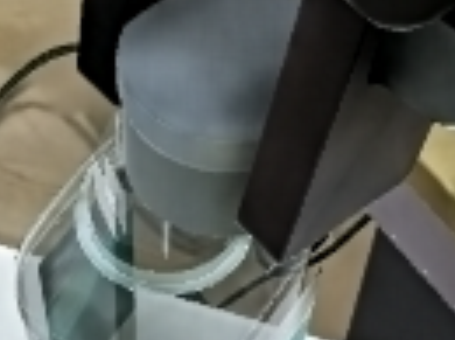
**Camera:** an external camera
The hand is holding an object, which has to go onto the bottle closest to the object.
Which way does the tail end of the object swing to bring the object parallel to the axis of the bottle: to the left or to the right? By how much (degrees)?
1 degree right
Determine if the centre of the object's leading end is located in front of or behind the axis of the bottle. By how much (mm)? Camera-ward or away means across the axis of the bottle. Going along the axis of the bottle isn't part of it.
4 mm in front
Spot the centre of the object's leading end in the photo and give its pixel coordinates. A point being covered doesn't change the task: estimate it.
[221, 153]
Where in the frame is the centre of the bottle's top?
[166, 151]
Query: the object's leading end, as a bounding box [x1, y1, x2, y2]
[122, 75, 320, 238]
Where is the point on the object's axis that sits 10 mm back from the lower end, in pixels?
[224, 101]
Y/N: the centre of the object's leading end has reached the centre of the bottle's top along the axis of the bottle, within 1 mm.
no
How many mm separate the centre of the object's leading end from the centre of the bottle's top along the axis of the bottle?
6 mm
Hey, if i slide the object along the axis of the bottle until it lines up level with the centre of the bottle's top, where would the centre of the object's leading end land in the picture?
[218, 183]
